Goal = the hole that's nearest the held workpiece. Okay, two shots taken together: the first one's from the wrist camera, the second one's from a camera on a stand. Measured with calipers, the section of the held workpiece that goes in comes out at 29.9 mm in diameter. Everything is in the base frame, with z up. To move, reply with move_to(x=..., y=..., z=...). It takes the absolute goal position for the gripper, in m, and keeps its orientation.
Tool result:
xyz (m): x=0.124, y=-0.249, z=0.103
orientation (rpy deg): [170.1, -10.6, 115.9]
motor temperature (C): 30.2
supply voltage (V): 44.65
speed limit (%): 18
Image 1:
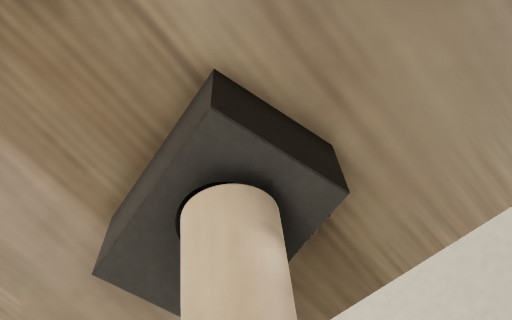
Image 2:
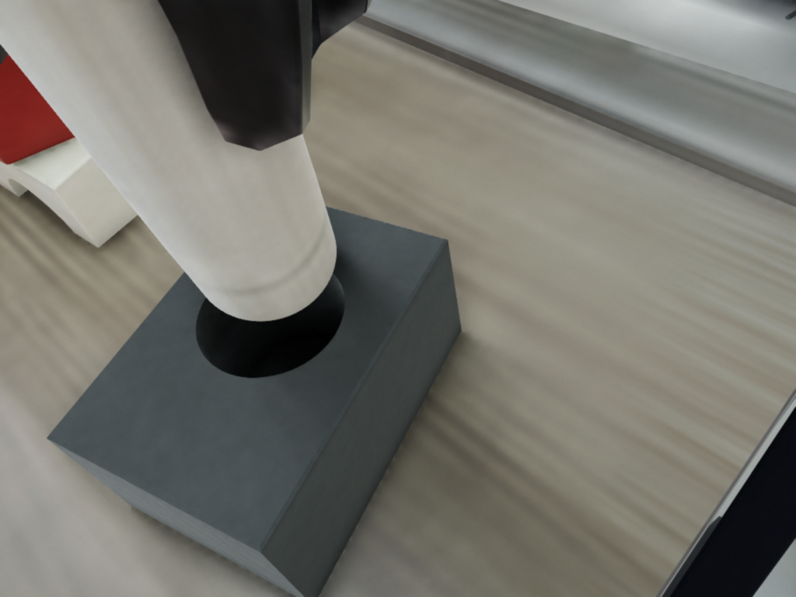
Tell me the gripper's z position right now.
0.103
